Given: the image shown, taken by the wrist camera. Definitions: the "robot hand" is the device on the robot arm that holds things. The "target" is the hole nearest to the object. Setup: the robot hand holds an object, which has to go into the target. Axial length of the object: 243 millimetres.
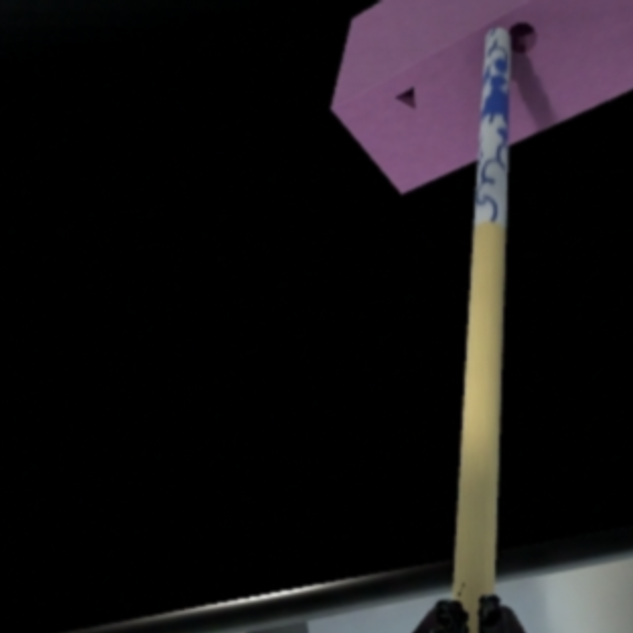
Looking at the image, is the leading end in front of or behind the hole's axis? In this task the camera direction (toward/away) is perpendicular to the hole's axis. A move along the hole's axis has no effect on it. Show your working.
Leading end at [498, 38], hole at [521, 38]
Gap along the axis ≈ 6.8 mm
Pushed straight in, it lands at [498, 25]
Its miss has a component of 12.5 px toward the viewer
Scale that way ≈ 3.55 px/mm
Offset = 12.5 / 3.55 = 3.5 mm
Answer: In front
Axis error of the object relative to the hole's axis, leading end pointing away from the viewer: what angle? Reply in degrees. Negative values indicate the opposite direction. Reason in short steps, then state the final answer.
Leading end at [498, 38]
50 mm back along its center line: [493, 157]
If it were straight, that would be at [496, 154]
The difference has a component of 3.2 px away from the viewer
At about 3.56 px/mm, that's 3.2 / 3.56 = 0.9 mm
Its back end leans asin(0.9 / 50) = 1° that way, so its leading end points toward the viewer
Answer: -1
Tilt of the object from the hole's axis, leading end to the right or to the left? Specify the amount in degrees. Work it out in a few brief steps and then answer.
Leading end at [498, 38]
50 mm back along its center line: [493, 157]
If it were straight, that would be at [496, 154]
The difference has a component of 3.8 px to the left
At about 4.16 px/mm, that's 3.8 / 4.16 = 0.9 mm
Its back end leans asin(0.9 / 50) = 1° that way, so its leading end points to the right
Answer: Right, 1 degree
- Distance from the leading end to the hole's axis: 7.5 mm
